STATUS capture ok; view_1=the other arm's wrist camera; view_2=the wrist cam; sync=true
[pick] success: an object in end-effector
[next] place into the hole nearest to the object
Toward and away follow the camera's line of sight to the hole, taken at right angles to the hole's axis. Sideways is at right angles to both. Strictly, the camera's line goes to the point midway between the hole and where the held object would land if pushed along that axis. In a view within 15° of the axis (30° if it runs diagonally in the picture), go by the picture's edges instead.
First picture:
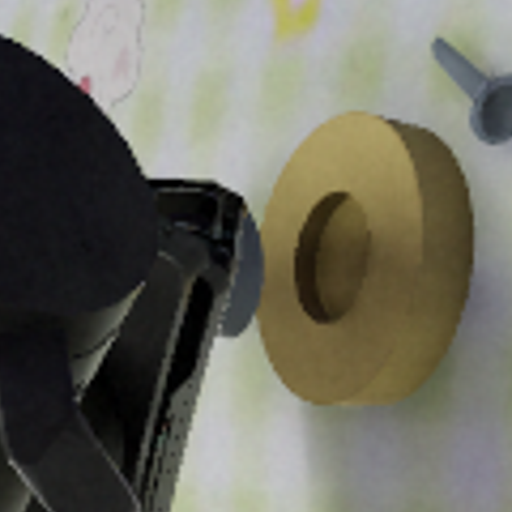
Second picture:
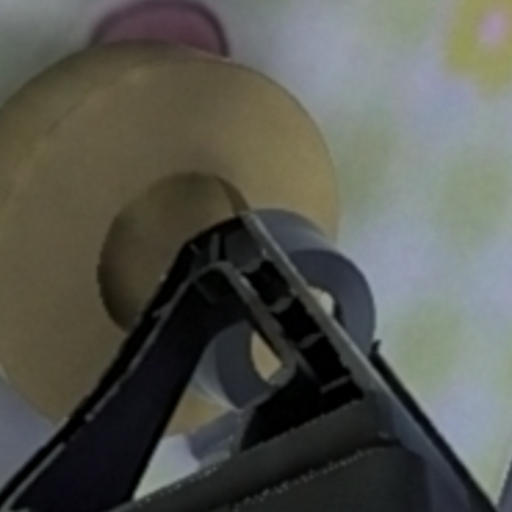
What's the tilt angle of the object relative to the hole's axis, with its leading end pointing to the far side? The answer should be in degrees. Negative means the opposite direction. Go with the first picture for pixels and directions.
-1

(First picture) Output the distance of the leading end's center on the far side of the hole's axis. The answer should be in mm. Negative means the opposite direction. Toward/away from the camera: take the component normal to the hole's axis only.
2.1

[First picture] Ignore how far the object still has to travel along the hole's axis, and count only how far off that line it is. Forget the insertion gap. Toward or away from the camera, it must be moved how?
Toward the camera

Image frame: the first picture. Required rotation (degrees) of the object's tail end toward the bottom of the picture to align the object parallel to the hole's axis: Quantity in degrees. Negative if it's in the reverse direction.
-7

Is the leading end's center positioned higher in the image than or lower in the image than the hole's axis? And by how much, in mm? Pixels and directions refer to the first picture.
lower, 6.7 mm
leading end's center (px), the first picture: (230, 269)
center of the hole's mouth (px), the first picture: (330, 257)
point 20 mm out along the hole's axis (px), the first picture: (280, 250)
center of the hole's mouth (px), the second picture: (180, 259)
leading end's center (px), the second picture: (256, 307)
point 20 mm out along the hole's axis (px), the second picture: (232, 293)
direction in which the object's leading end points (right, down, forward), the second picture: [-0.48, -0.25, 0.84]
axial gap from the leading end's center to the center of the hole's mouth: 36.2 mm
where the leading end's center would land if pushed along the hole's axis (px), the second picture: (157, 242)
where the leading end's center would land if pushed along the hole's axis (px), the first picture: (323, 280)
